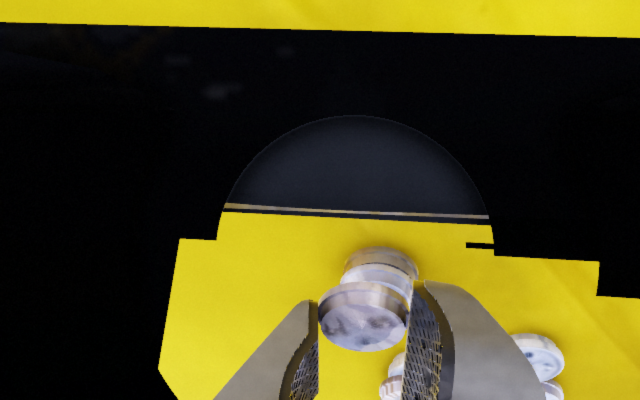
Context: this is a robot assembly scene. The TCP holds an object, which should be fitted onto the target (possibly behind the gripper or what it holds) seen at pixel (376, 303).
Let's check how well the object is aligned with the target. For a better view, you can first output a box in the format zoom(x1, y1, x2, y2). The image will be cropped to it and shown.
zoom(270, 160, 490, 380)
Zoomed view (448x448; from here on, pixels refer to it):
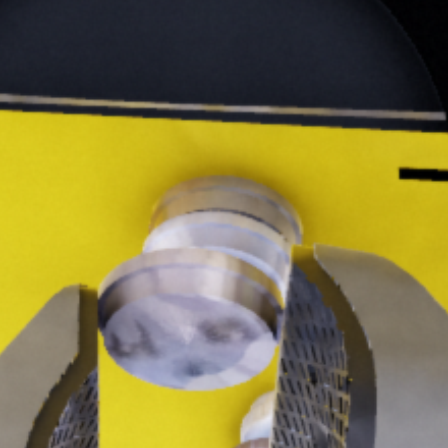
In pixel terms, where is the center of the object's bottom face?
(189, 303)
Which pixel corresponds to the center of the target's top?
(215, 292)
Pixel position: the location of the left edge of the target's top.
(144, 284)
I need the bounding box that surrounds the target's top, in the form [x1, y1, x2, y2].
[145, 245, 287, 334]
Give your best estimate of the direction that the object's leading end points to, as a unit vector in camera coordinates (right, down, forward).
[0.10, -0.67, 0.73]
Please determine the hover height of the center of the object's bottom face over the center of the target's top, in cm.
1.76
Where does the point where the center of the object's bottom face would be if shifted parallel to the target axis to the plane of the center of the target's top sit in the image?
(200, 209)
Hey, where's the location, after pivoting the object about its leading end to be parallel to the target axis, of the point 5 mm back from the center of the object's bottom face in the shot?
(186, 334)
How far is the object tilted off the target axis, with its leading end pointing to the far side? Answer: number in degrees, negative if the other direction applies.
-0.9
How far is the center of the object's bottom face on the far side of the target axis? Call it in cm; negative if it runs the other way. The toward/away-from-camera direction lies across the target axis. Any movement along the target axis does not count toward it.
-1.97
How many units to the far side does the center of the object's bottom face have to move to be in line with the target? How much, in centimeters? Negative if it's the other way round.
+1.97
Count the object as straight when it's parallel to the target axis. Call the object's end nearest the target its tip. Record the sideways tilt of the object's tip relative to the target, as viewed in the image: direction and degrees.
Left, 3.1°
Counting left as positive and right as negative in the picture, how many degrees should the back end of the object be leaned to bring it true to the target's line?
3.1°
